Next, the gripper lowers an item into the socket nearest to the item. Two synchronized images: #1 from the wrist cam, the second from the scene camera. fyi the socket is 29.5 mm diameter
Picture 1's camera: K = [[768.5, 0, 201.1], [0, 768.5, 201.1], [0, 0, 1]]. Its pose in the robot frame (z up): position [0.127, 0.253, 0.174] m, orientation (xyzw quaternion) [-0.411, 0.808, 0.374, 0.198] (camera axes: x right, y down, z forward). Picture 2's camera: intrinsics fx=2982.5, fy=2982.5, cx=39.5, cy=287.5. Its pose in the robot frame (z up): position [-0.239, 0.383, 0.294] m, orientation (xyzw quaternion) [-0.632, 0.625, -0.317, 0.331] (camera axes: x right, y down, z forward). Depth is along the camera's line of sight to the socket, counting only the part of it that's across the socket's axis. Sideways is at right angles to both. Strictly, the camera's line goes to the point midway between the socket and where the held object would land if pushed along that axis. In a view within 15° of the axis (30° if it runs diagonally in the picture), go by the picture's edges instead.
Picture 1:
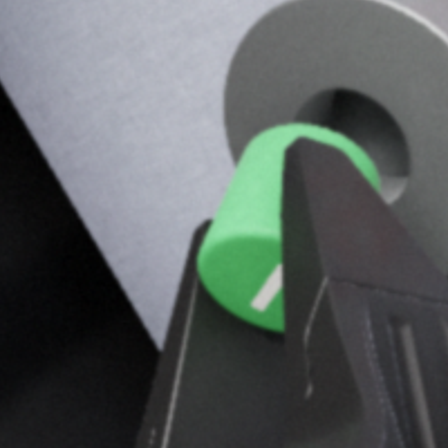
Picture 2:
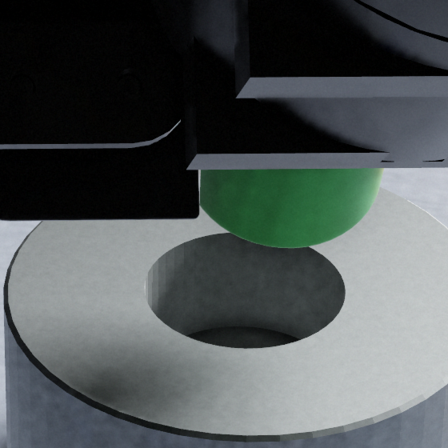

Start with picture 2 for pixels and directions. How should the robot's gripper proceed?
Swing the item's rear end 5° left and 22° away from the camera, pivoting on its leading end. Shift the item 4.7 mm left and 1.4 mm towards the camera. Then guide it straight in.
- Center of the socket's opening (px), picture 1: (348, 151)
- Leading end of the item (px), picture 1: (310, 176)
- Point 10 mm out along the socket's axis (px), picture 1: (325, 169)
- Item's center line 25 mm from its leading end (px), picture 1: (277, 269)
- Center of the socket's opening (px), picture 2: (244, 288)
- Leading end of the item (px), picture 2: (281, 169)
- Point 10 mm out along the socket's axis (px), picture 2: (246, 232)
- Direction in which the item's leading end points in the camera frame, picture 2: [-0.04, 0.54, 0.84]
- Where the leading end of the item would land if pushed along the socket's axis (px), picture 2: (277, 284)
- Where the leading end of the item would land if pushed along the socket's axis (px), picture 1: (360, 137)
